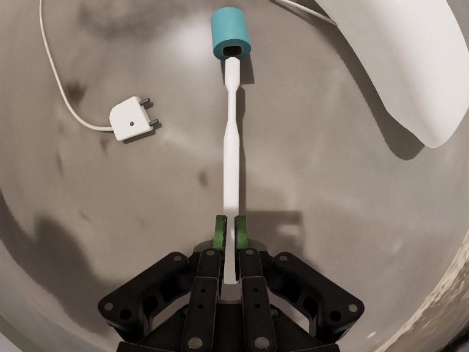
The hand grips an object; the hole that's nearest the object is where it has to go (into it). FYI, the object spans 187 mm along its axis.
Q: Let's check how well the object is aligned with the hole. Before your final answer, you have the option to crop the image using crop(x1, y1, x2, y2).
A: crop(210, 30, 310, 130)
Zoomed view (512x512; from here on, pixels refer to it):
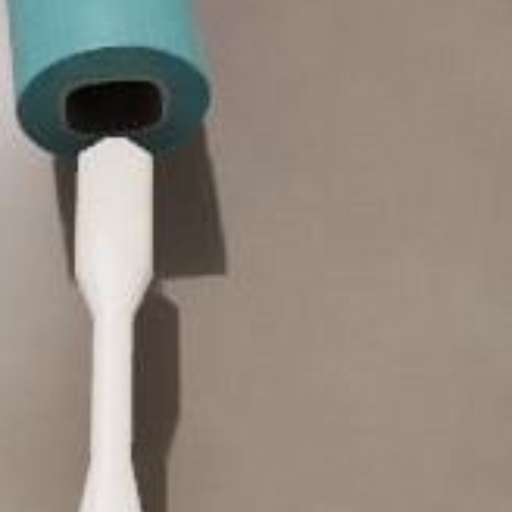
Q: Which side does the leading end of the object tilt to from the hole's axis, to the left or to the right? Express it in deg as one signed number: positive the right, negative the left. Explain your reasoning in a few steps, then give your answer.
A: Leading end at (115, 142)
50 mm back along its center line: (111, 428)
If it were straight, that would be at (151, 413)
The difference has a component of 41.9 px to the left
At about 6.77 px/mm, that's 41.9 / 6.77 = 6.2 mm
Its back end leans asin(6.2 / 50) = 7° that way, so its leading end points to the right
Final answer: 7
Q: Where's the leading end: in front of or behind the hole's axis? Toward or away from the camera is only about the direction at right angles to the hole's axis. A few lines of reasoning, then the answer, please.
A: Leading end at (115, 142), hole at (114, 107)
Gap along the axis ≈ 2.0 mm
Pushed straight in, it lands at (114, 133)
Its miss has a component of 26.0 px away from the viewer
Scale that way ≈ 3.68 px/mm
Offset = 26.0 / 3.68 = 7.1 mm
Final answer: behind
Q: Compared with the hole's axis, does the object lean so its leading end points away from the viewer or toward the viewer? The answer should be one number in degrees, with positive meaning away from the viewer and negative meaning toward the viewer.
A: -7
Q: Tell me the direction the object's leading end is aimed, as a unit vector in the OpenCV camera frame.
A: [0.01, -1.00, -0.04]
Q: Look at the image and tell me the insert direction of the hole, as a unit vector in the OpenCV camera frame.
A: [-0.11, -0.99, 0.08]
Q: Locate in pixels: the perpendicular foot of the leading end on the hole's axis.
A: (115, 116)
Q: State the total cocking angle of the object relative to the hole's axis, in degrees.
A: 10
